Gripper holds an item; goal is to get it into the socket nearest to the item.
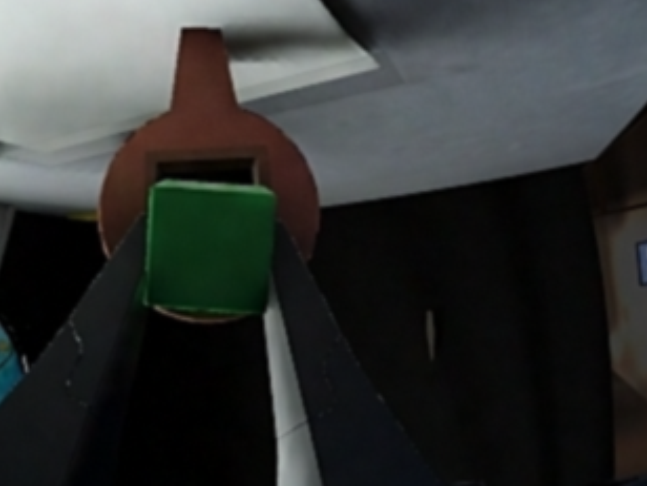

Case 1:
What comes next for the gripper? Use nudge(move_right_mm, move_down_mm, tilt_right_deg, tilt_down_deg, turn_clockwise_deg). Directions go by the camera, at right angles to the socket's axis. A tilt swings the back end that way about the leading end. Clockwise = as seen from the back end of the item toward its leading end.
nudge(-0.8, -7.3, 1, -13, -7)
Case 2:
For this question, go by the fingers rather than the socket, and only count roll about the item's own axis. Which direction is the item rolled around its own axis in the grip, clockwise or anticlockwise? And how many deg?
1° clockwise
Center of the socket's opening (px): (208, 209)
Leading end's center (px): (211, 233)
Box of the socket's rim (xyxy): [155, 157, 264, 263]
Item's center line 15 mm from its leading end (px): (210, 242)
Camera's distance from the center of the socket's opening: 14.4 cm
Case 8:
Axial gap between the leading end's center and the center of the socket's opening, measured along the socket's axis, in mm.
Can't tell exactly when looking along the axis: roughly 0 to 10 mm. A look from the side would settle it.
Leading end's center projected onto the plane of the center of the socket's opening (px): (211, 235)
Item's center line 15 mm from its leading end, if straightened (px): (211, 227)
